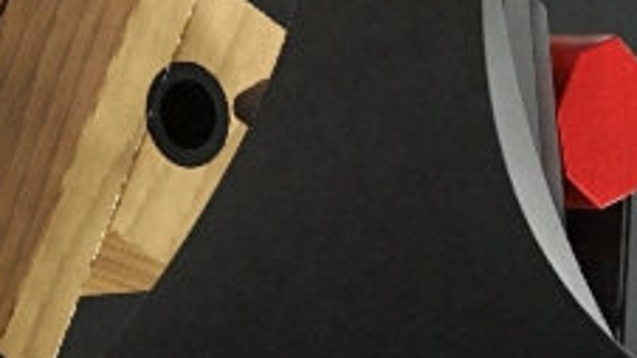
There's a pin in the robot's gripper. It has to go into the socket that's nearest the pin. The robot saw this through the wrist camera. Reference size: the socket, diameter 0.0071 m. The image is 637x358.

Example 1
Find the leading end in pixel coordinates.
x=241, y=106
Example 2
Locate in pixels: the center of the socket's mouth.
x=188, y=114
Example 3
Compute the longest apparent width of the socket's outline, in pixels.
71 px
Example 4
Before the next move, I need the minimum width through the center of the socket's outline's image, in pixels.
55 px
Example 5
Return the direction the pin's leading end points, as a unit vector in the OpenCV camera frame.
[-0.75, 0.01, 0.67]
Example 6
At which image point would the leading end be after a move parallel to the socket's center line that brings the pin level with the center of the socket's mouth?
x=219, y=110
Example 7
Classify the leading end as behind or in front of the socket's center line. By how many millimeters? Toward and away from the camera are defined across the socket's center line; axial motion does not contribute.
behind, 4.2 mm
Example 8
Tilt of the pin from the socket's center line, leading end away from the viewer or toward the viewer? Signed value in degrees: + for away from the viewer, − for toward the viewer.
-2.3
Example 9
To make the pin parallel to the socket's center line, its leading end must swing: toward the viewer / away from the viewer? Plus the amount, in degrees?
away, 2.3 degrees
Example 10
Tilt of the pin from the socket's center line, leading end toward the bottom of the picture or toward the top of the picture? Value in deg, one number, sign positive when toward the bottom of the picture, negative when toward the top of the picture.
-8.7
